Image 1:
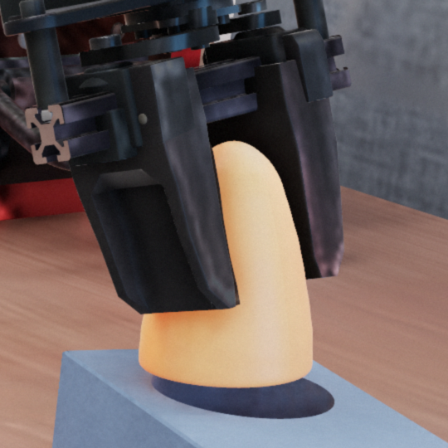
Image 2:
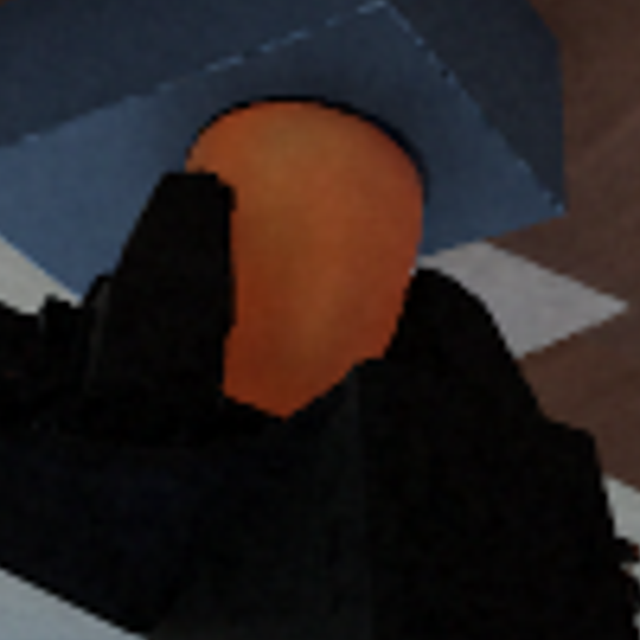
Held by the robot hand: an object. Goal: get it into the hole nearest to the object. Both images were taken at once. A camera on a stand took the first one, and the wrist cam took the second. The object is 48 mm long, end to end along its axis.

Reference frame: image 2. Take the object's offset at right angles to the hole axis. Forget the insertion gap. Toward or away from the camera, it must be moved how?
Away from the camera

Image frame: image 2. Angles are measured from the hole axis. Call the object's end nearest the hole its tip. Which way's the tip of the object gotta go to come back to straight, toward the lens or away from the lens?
Toward

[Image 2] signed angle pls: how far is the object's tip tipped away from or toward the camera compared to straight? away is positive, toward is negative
+4.8°

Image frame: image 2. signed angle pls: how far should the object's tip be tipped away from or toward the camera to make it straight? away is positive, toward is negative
-4.8°
